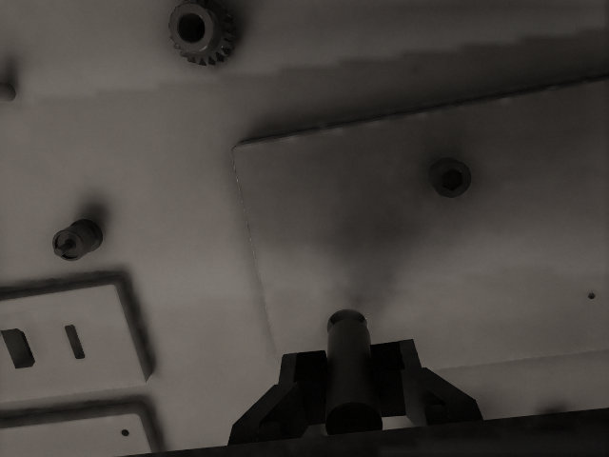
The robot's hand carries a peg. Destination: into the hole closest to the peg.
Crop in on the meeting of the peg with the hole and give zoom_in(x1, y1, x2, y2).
zoom_in(240, 220, 450, 430)
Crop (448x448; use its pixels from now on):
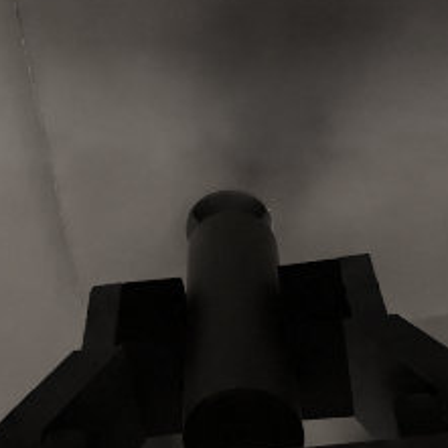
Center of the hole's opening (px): (229, 229)
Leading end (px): (232, 249)
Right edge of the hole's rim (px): (273, 227)
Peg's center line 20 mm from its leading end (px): (236, 314)
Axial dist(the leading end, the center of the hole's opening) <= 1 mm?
No
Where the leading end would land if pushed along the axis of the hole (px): (230, 212)
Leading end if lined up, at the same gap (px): (231, 267)
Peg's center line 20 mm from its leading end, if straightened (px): (235, 314)
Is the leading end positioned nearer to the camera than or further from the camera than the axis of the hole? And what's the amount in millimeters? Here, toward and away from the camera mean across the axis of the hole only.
3.6 mm nearer
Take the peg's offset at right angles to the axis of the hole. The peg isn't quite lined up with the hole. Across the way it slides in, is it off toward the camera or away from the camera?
toward
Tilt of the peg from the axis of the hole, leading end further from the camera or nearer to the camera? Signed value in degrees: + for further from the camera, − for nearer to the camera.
0
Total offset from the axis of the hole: 3.7 mm
